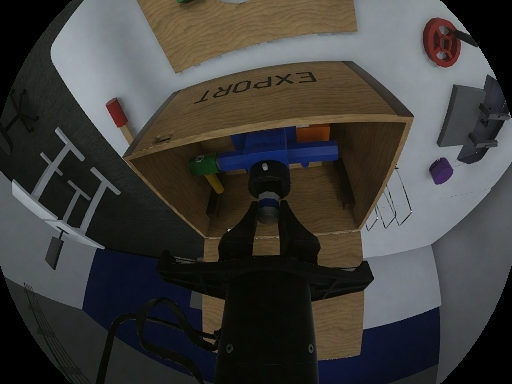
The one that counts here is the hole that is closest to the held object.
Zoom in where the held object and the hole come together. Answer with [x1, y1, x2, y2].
[210, 140, 310, 240]
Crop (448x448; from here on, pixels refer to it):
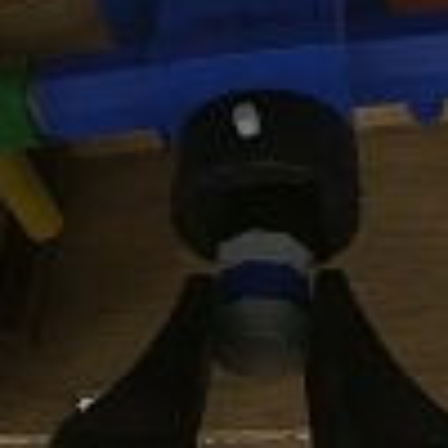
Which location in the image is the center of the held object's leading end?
[263, 252]
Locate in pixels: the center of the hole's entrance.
[265, 224]
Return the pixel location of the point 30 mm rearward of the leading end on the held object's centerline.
[259, 362]
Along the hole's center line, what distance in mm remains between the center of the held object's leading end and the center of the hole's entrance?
0.7 mm
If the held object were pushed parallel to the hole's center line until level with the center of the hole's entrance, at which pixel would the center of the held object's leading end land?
[263, 250]
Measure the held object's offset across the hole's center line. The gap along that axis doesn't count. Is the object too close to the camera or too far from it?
Too far
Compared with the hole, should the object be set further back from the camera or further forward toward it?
Further forward
